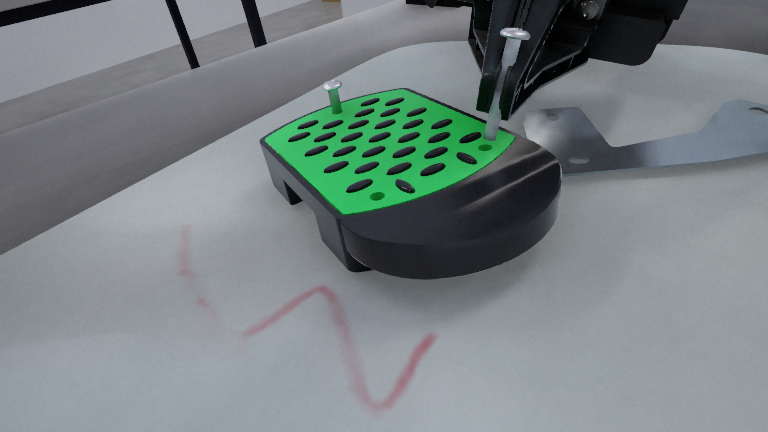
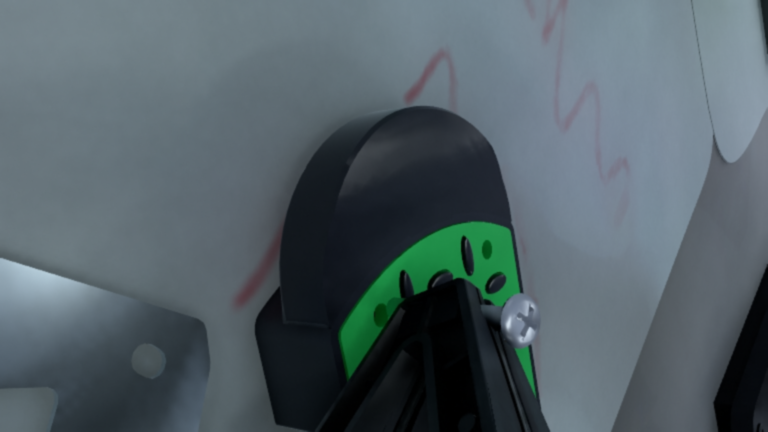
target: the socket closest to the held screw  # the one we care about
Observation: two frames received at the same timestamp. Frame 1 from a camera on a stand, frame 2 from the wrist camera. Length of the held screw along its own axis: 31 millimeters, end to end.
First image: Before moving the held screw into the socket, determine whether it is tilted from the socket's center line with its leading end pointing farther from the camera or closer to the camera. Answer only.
Closer

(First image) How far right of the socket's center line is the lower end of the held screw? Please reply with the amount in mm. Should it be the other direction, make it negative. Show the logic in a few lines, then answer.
Leading end at x=489, y=138, socket at x=485, y=147
Gap along the axis ≈ 3.6 mm
Pushed straight in, it lands at x=489, y=149
Its miss has a component of 4.2 px right
Scale that way ≈ 3.39 px/mm
Offset = 4.2 / 3.39 = 1.2 mm
So: +1.2

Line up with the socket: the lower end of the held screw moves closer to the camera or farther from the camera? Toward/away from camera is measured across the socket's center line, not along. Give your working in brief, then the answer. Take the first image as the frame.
The first image: leading end at x=489, y=138, socket at x=485, y=147
The second image: leading end at x=394, y=308, socket at x=381, y=315
Let g be the gap along the axis, d the offset away from the first image's camera, and s the offset to the right in the first image
s ≈ 1.2 mm
In the first image it looks 2.6 mm out along the axis: 0.88 g + 0.47 d = 2.6
In the second image it looks -1.4 mm across the axis (down is positive): 0.96 d - 0.29 s = -1.4
Solving: g = 3.5 mm, d = -1.1 mm
So: Farther

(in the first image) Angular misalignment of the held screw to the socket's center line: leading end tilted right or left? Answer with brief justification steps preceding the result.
Leading end at x=489, y=138
30 mm back along its center line: x=515, y=32
If it were straight, that would be at x=488, y=34
The difference has a component of 28.0 px right
At about 3.96 px/mm, that's 28.0 / 3.96 = 7.1 mm
Its back end leans asin(7.1 / 30) = 14° that way, so its leading end points left
So: Left
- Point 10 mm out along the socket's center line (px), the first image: x=484, y=117
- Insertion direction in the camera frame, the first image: [0.14, 0.81, 0.57]
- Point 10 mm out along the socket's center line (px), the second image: x=427, y=319
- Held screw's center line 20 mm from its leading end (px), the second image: x=474, y=316
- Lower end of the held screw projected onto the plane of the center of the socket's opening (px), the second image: x=378, y=307

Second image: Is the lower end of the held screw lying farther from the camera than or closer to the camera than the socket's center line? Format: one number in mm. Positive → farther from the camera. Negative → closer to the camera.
-0.9

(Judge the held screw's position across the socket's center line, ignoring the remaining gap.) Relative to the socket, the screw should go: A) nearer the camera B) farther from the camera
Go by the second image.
B
